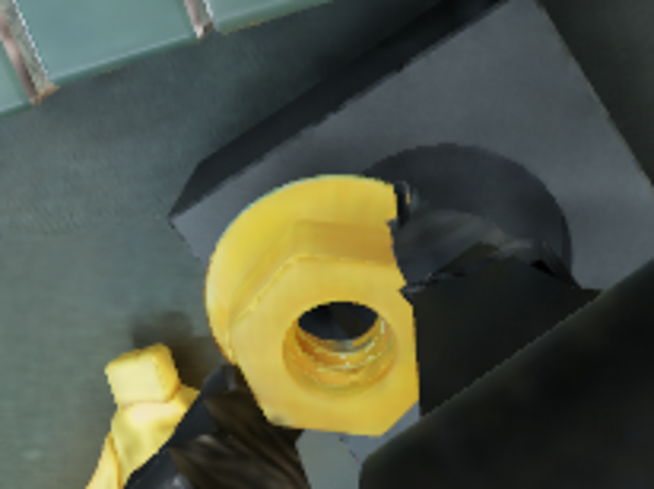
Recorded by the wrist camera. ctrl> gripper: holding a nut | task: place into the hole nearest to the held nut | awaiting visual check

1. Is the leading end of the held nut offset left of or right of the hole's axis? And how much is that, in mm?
left, 14.5 mm
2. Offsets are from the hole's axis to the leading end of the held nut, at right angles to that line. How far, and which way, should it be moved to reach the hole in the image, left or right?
14.5 mm right
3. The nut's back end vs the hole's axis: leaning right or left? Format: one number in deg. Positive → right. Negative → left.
4
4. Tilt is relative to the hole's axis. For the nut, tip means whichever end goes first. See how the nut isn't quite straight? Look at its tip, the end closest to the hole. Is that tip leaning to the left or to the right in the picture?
Left
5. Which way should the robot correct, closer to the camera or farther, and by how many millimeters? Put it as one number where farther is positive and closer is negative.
+1.6 mm
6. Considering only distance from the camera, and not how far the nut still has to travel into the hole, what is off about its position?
It is too close to the camera
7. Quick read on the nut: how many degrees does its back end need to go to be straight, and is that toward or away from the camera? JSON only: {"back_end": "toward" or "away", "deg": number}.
{"back_end": "toward", "deg": 4}
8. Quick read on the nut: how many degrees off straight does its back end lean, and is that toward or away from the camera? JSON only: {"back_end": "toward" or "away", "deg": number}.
{"back_end": "away", "deg": 4}
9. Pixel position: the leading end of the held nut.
(337, 296)
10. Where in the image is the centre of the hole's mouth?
(443, 264)
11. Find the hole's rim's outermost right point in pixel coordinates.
(572, 262)
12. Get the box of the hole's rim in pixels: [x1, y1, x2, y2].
[318, 144, 572, 374]
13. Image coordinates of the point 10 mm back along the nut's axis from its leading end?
(339, 339)
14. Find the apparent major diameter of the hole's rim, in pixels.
255 px
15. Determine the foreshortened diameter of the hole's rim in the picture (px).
229 px
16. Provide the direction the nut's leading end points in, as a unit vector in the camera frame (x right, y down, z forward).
[-0.01, -0.40, 0.92]
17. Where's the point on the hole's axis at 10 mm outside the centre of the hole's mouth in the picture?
(448, 297)
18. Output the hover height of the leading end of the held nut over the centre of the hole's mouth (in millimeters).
12.5 mm
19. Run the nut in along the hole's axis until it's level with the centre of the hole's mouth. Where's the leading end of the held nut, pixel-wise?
(341, 256)
